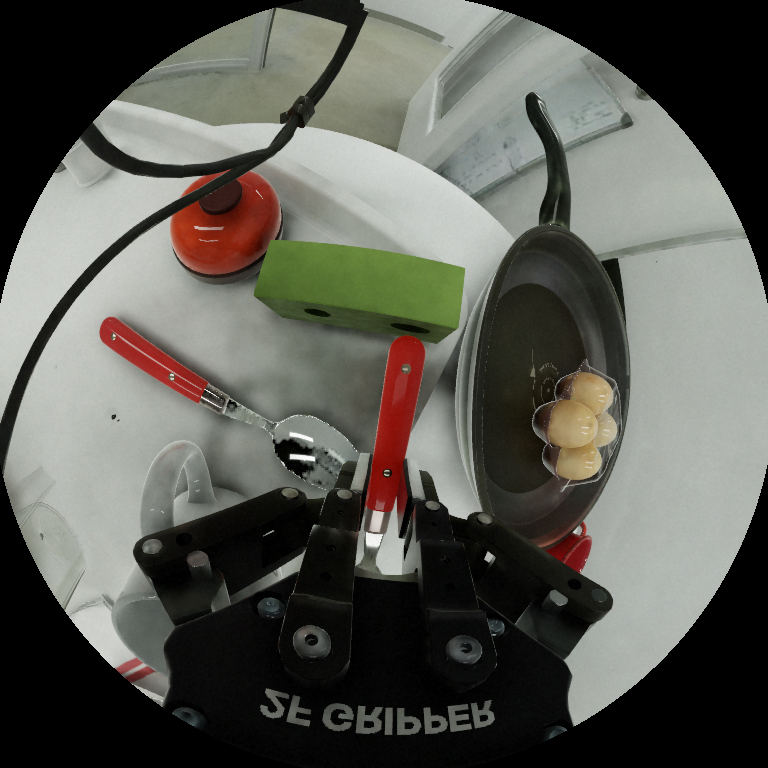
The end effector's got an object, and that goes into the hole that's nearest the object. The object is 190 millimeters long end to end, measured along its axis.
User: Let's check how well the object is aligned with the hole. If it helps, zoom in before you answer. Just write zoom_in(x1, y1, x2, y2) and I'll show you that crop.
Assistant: zoom_in(330, 280, 500, 450)
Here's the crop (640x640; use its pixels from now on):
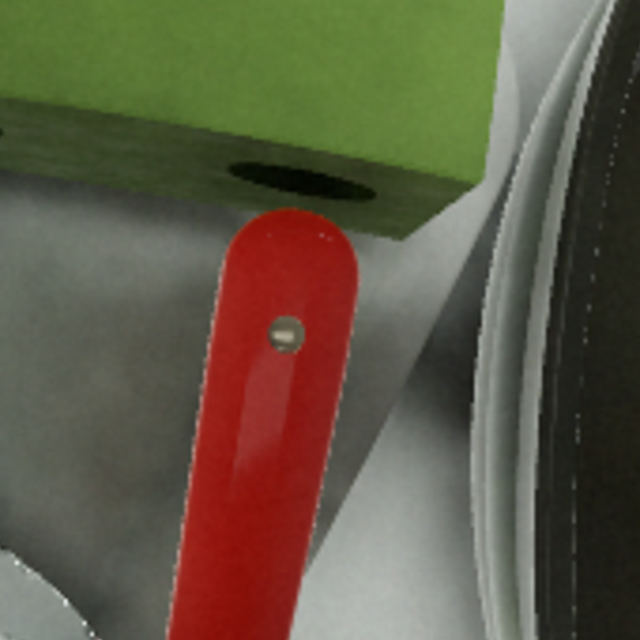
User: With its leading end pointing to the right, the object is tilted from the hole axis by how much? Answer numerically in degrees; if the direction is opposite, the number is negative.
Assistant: 0
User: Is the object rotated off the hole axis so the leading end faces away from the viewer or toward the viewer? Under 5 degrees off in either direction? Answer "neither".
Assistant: neither
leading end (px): (302, 211)
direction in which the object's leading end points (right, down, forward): [0.17, -0.98, 0.02]
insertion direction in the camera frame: [0.18, -0.98, 0.02]
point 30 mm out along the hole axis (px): (261, 416)
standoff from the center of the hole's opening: 3 mm
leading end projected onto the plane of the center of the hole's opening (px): (306, 186)
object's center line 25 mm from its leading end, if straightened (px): (268, 403)
